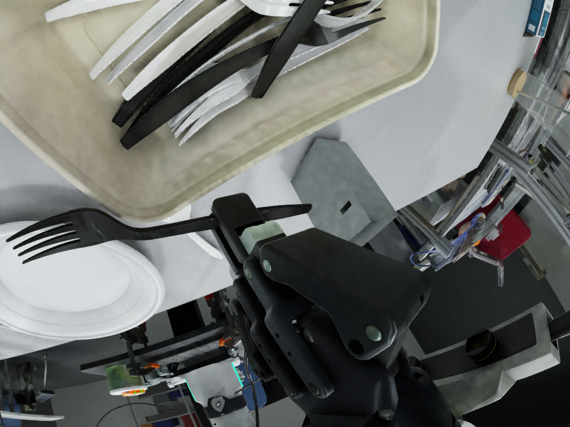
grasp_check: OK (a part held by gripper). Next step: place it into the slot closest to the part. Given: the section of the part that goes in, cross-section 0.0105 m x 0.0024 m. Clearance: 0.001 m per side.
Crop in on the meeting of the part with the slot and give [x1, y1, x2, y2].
[240, 130, 370, 260]
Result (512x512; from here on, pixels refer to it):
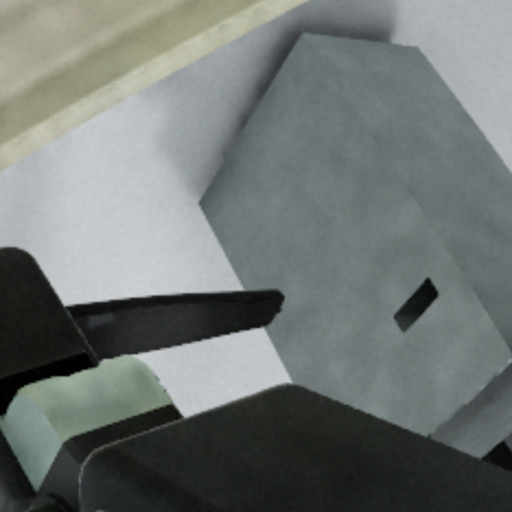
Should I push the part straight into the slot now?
No. Tilt the part's rear end 2.2 degrees up in the image, pivoting on its leading end. Roll it 5.6 degrees clockwise, as seen from its rear end. Move the part 2.7 mm down in the image and 3.3 mm towards the camera. Then guide it straight in.
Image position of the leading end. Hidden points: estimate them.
(278, 307)
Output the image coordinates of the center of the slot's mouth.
(415, 306)
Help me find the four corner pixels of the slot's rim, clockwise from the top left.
(428, 276), (440, 295), (403, 334), (392, 316)
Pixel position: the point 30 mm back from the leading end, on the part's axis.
(127, 331)
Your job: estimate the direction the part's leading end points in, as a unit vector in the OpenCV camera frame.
[0.83, -0.14, 0.54]
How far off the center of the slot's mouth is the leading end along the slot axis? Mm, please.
30.3 mm
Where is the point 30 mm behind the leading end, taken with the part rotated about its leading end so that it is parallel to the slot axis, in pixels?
(126, 323)
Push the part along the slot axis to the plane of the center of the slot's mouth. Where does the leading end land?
(401, 293)
